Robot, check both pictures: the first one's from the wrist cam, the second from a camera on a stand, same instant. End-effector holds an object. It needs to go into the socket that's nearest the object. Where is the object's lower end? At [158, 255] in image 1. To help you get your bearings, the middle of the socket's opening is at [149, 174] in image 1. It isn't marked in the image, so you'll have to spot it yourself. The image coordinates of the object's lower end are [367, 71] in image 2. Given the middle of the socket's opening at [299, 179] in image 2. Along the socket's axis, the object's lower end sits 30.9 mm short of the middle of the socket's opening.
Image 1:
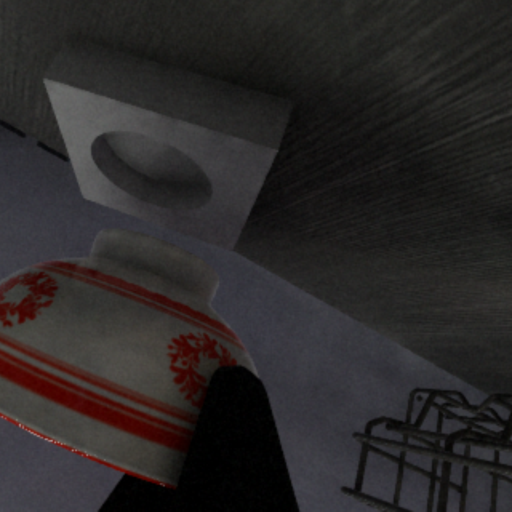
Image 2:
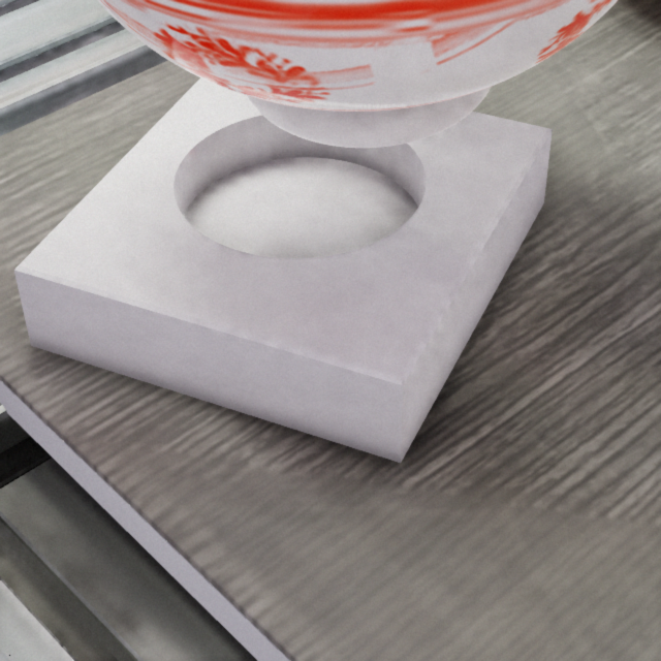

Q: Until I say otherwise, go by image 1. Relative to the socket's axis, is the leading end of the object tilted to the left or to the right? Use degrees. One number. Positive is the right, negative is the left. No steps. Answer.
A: -2
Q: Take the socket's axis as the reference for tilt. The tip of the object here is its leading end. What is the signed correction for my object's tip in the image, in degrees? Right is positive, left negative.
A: 2°
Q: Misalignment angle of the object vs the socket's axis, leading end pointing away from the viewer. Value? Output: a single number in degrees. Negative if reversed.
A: -5
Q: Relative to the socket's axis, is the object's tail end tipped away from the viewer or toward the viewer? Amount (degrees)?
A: away, 5 deg
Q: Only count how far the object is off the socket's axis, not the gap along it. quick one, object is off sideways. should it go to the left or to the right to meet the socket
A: to the left
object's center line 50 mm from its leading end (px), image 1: [107, 386]
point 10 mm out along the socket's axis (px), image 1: [140, 194]
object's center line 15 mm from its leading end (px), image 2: [365, 3]
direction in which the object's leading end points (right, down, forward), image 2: [0.04, 0.68, 0.73]
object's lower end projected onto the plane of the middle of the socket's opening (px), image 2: [367, 201]
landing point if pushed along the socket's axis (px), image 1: [186, 188]
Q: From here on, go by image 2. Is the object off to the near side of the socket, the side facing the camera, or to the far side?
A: near
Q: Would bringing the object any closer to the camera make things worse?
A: Yes
